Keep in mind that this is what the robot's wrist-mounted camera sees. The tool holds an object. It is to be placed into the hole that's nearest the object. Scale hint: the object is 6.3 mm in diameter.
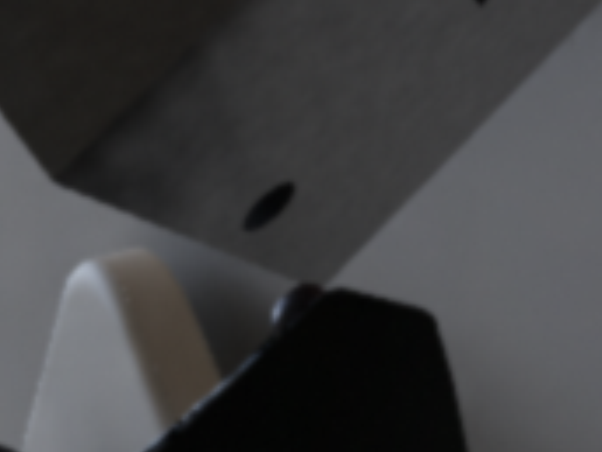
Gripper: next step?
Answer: Swing the object's back end 8° toward the viewer, pivoting on its leading end. Move the object 4.5 mm to the right and 2.4 mm away from the viewer. Then push it straight in.
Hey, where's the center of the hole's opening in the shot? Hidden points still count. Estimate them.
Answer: [269, 207]
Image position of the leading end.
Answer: [287, 298]
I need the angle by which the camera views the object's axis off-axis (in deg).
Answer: 80
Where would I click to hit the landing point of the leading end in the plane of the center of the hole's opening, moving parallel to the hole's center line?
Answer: [231, 230]
